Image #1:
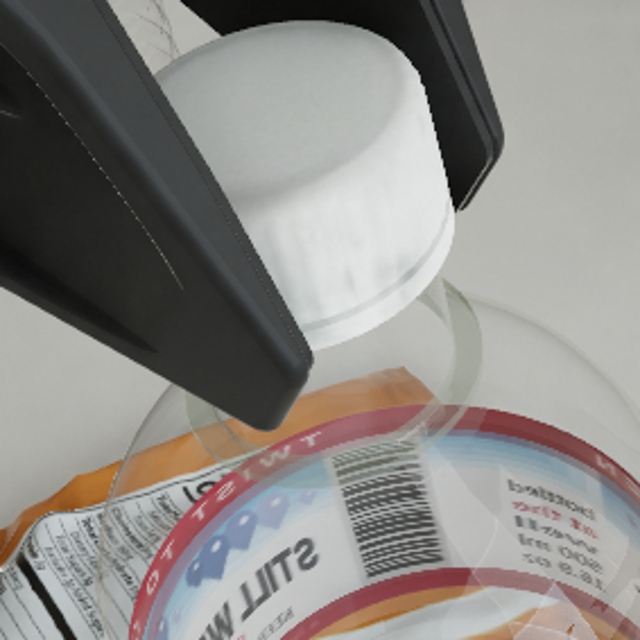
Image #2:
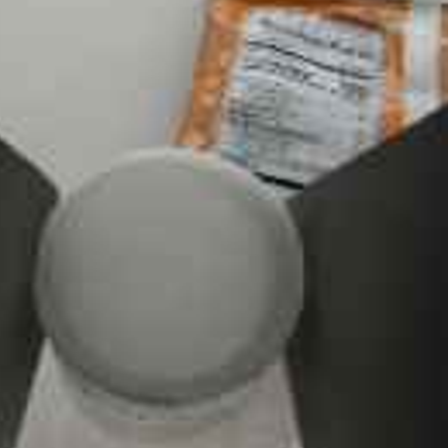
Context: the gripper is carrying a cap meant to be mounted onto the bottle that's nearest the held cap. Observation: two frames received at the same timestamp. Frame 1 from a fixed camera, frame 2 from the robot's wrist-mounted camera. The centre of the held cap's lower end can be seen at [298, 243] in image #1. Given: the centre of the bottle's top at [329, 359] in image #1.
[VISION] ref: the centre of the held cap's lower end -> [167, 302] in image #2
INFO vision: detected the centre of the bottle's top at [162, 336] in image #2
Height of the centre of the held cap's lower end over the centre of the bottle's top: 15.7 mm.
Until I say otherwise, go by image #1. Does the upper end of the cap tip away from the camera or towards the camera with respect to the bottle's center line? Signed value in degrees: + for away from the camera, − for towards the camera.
2

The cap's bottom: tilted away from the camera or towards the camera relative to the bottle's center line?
Towards

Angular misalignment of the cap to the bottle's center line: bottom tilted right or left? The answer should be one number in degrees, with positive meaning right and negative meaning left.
1
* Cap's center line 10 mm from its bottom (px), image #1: [271, 157]
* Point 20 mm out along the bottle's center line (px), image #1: [283, 205]
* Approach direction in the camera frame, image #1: [0.23, 0.66, 0.71]
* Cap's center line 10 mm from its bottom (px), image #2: [169, 281]
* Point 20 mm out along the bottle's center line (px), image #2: [167, 298]
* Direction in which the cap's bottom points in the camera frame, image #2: [0.01, 0.52, 0.85]
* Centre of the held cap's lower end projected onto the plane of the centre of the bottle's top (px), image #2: [163, 332]
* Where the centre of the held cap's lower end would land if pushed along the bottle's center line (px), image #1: [333, 362]

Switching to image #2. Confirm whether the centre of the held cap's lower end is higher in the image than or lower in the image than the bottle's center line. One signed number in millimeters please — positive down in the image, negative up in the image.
-0.6

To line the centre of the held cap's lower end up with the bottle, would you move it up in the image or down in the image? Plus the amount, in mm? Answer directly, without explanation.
0.6 mm down
